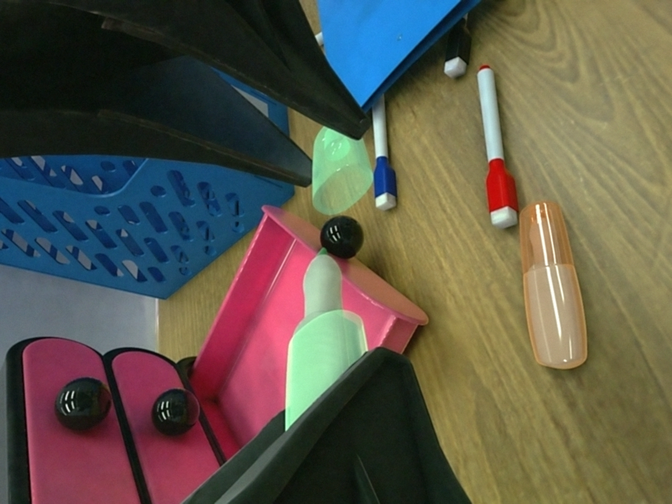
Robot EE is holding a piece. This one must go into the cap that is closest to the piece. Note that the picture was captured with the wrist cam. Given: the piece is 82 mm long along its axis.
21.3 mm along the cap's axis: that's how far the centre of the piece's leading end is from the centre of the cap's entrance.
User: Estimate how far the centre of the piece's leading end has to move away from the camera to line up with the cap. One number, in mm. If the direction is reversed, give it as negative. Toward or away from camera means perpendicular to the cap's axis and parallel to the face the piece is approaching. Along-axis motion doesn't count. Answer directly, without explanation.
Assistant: -7.1
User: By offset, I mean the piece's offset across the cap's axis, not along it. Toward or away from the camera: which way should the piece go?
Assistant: Toward the camera
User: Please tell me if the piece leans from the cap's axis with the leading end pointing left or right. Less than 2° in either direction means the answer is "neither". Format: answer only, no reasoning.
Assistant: neither
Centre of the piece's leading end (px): (320, 251)
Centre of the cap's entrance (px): (342, 190)
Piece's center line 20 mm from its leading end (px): (323, 298)
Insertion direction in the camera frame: [-0.07, -0.71, 0.70]
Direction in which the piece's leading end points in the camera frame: [-0.05, -0.71, 0.70]
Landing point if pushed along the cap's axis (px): (317, 208)
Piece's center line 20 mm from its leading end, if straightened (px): (324, 298)
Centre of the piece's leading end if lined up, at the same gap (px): (348, 232)
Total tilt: 1°
